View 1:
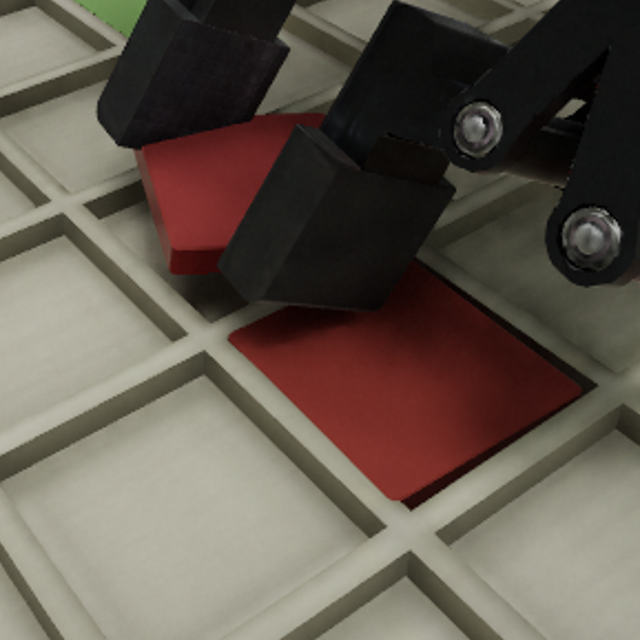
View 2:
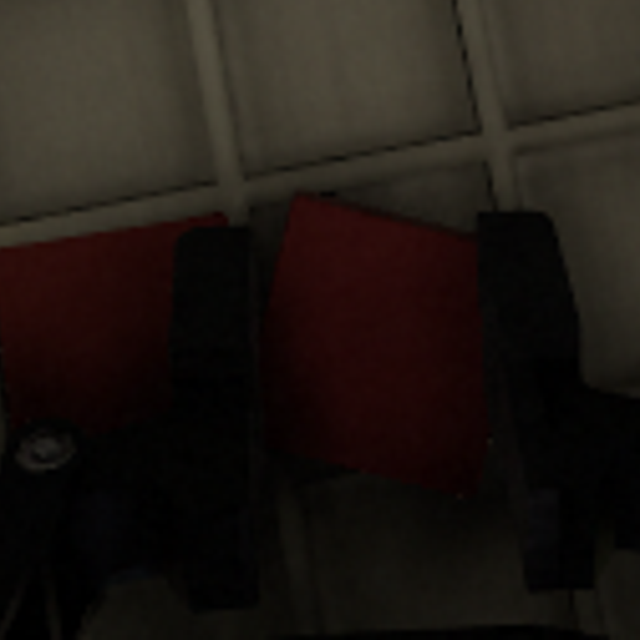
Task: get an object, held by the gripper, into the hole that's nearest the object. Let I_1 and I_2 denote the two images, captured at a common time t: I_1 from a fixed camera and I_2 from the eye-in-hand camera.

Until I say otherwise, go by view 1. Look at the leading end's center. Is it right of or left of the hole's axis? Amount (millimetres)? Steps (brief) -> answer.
Leading end at [252, 199], hole at [229, 219]
Gap along the axis ≈ 3.4 mm
Pushed straight in, it lands at [251, 221]
Its miss has a component of 22.0 px right
Scale that way ≈ 8.18 px/mm
Offset = 22.0 / 8.18 = 2.7 mm
So: 2.7 mm right
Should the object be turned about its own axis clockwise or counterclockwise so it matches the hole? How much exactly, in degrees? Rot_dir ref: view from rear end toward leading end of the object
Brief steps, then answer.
Across its leading end, its midline runs from [148, 203] to [353, 194]
Matched to the hole, that would run from [167, 231] to [330, 169]
So it's rolled about 25° clockwise
So: 25° counterclockwise
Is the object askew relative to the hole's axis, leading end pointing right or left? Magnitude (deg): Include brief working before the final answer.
Leading end at [252, 199]
10 mm back along its center line: [263, 131]
If it were straight, that would be at [255, 130]
The difference has a component of 8.3 px right
At about 8.64 px/mm, that's 8.3 / 8.64 = 1.0 mm
Its rear end leans asin(1.0 / 10) = 6° that way, so its leading end points left
So: 6° left
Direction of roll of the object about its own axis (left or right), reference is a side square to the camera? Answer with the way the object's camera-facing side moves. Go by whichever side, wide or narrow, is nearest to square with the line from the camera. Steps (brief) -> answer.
Across its leading end, its midline runs from [148, 203] to [353, 194]
Square to the camera, that would run from [148, 180] to [359, 218]
So it's rolled about 21° right
So: right
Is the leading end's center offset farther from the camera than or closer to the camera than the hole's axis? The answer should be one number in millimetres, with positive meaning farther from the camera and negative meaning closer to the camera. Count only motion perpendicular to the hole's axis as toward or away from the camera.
-0.1
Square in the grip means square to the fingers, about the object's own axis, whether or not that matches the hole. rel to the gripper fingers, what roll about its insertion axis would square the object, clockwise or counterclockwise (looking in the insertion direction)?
counterclockwise
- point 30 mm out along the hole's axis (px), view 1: [235, 2]
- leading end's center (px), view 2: [382, 336]
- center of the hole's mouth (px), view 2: [391, 306]
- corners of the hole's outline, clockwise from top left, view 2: [246, 205], [488, 158], [537, 407], [292, 459]
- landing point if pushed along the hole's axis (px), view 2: [378, 328]
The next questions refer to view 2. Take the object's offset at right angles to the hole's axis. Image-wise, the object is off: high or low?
Low
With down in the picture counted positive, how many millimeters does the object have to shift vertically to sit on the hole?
-2.3 mm
